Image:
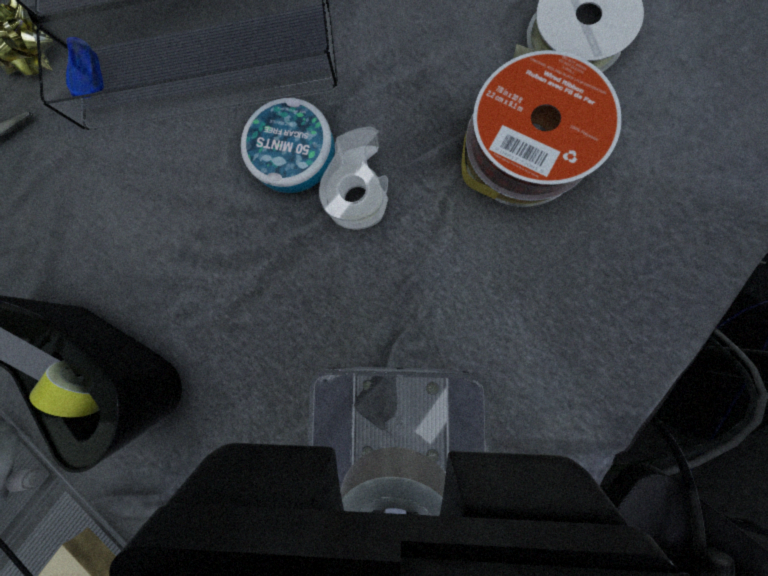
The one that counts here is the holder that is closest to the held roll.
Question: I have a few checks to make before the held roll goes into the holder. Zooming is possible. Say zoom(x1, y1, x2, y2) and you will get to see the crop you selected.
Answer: zoom(220, 206, 590, 576)
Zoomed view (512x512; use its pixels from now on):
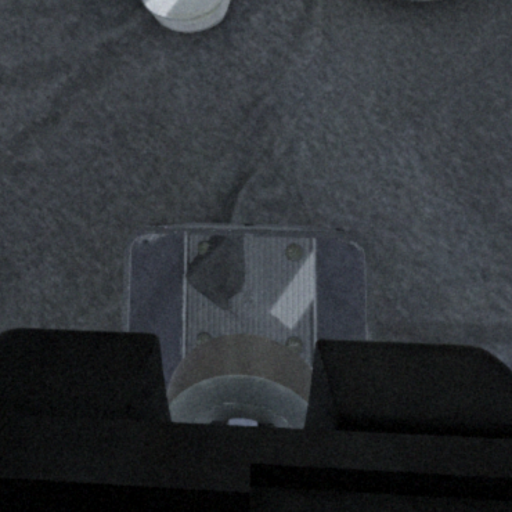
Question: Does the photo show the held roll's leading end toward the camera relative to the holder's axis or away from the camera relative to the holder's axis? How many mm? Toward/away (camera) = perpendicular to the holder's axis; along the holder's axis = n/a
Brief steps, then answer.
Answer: Leading end at (245, 404), holder at (244, 360)
Gap along the axis ≈ 20.8 mm
Pushed straight in, it lands at (247, 372)
Its miss has a component of 11.3 px away from the camera
Scale that way ≈ 2.68 px/mm
Offset = 11.3 / 2.68 = 4.2 mm
Final answer: away, 4.2 mm
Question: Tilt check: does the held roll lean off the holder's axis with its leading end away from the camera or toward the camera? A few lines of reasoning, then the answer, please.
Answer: Leading end at (245, 404)
10 mm back along its center line: (243, 431)
If it were straight, that would be at (244, 424)
The difference has a component of 8.0 px away from the camera
At about 3.37 px/mm, that's 8.0 / 3.37 = 2.4 mm
Its back end leans asin(2.4 / 10) = 14° that way, so its leading end points toward the camera
Final answer: toward
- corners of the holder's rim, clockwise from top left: (129, 232), (365, 239), (371, 502), (121, 483)
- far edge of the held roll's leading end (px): (240, 472)
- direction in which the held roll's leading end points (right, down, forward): [0.08, -0.14, 0.99]
